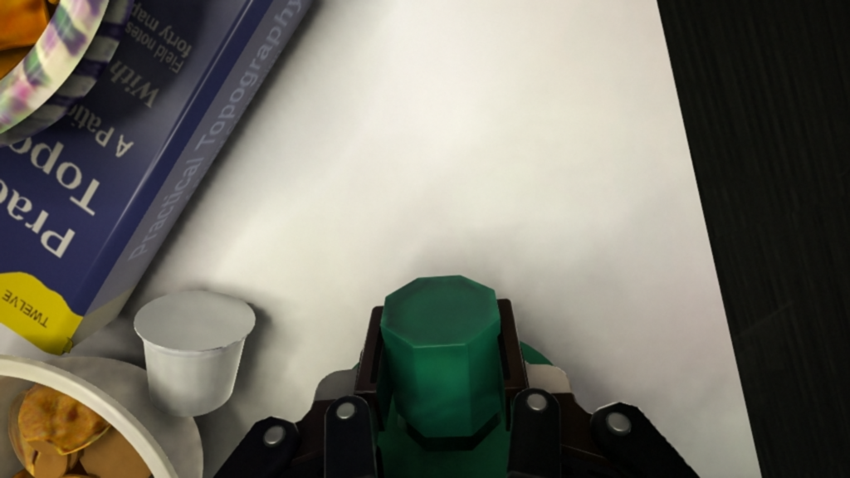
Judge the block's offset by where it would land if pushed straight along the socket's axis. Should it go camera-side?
No.
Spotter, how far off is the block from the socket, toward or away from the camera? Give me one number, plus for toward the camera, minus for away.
+3 mm
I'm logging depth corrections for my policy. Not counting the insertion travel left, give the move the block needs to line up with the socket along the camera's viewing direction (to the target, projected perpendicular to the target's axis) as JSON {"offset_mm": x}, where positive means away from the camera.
{"offset_mm": 3}
